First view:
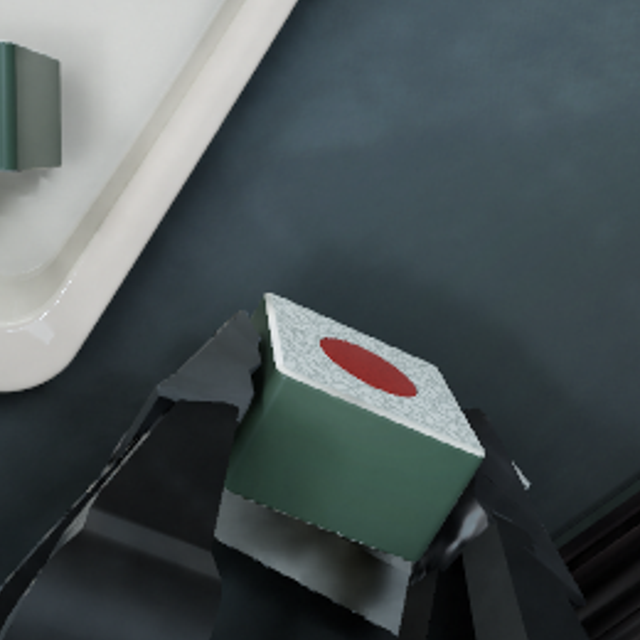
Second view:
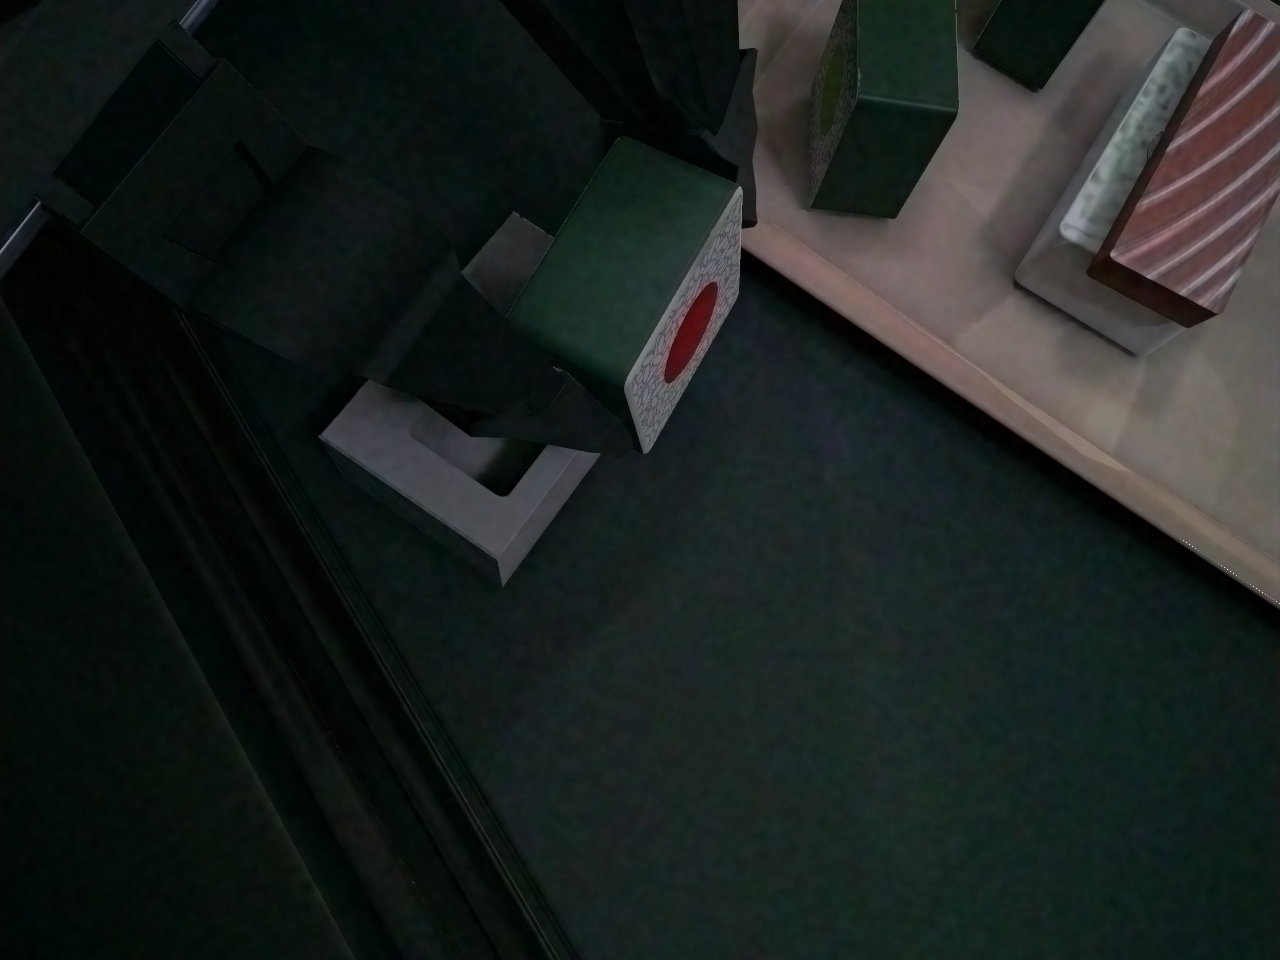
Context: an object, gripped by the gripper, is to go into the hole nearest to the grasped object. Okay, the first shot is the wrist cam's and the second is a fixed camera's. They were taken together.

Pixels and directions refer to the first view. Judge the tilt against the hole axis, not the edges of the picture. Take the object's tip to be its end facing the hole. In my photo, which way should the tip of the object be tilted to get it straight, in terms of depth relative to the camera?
Away from the camera

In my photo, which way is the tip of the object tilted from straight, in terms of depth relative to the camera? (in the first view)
Toward the camera

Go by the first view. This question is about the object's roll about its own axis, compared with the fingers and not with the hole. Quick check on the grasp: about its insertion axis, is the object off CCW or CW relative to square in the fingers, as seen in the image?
CCW

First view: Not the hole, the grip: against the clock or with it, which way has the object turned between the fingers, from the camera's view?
against

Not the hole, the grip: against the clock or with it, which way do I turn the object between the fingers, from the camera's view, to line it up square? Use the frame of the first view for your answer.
with

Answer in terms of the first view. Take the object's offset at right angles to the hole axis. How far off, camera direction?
25.3 mm too close to the camera.

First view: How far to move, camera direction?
25.3 mm away from the camera.

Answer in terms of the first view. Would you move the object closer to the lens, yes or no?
No

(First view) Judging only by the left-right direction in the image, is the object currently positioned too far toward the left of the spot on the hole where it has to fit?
Yes

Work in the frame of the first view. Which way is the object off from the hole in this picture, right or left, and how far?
Left, 0.8 mm

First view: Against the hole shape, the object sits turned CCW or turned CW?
CCW
